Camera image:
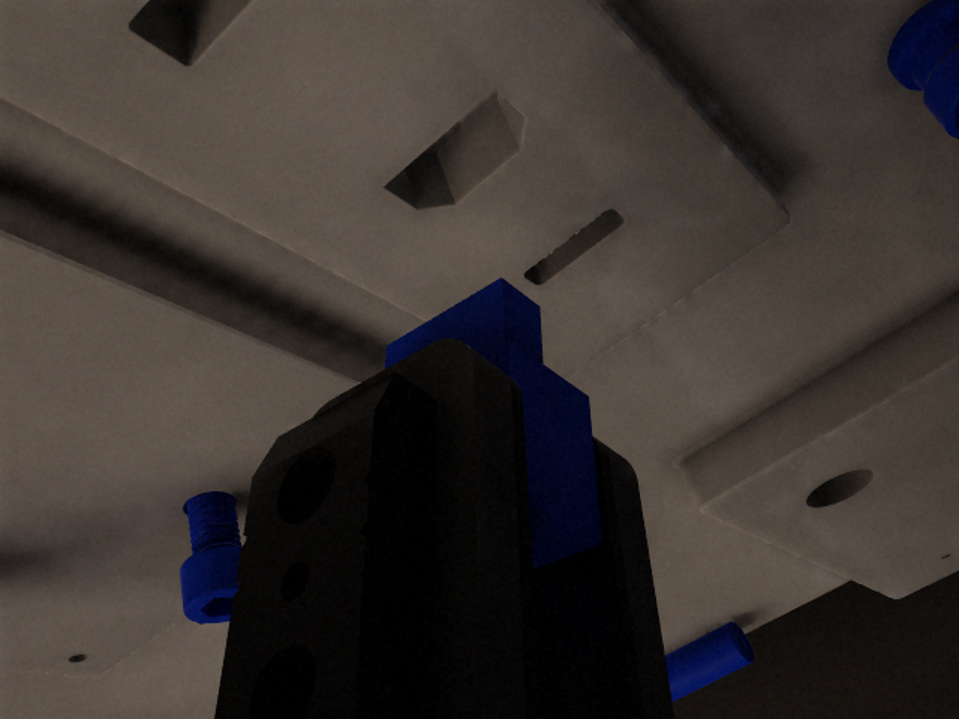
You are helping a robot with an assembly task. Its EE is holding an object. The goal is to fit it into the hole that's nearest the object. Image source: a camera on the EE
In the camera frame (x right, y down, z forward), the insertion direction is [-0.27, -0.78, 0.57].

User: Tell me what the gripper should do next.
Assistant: Swing the object's rear end 15° to the right and 4° further from the camera, pivoting on its leading end. Shift the object 6.3 mm to the right and 3.7 mm further from the camera. Then slide it straight in.
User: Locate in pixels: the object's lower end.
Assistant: x=468, y=331
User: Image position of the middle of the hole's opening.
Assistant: x=463, y=160
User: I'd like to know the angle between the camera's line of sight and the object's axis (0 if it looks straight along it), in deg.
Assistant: 51°
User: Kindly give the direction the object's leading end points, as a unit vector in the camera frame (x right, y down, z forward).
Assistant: [0.00, -0.80, 0.60]
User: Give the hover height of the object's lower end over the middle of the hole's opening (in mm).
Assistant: 28.2 mm
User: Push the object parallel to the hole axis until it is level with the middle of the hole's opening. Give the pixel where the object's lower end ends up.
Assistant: x=408, y=157
